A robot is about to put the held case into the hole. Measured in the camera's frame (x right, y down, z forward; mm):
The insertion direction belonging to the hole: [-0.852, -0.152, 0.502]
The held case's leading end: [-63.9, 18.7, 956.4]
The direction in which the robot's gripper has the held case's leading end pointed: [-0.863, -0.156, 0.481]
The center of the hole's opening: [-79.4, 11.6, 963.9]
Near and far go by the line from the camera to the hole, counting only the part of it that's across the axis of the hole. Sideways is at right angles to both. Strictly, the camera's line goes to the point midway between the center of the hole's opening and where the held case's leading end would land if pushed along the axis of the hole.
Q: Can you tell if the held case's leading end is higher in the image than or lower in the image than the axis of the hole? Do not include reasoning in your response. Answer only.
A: Lower

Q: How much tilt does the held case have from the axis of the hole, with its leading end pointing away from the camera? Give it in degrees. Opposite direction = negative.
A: -1

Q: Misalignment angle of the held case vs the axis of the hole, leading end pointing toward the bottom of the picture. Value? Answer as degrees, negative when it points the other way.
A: 0
